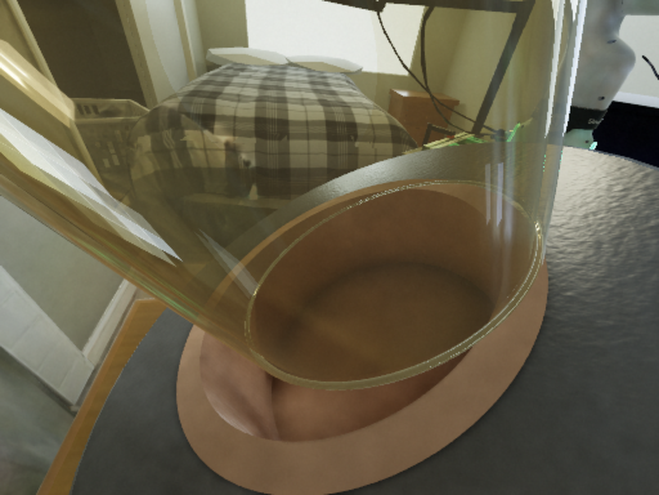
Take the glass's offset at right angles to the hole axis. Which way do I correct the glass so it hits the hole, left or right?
left

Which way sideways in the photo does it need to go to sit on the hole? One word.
left

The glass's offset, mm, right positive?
10.9 mm

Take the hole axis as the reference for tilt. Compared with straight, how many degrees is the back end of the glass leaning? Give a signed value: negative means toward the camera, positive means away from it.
+4°

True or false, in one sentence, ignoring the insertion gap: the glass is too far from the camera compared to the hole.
False, it is not too far from the camera.

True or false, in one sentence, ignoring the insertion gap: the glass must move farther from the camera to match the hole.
True, it must move farther from the camera.

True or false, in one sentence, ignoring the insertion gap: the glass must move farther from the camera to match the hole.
True, it must move farther from the camera.
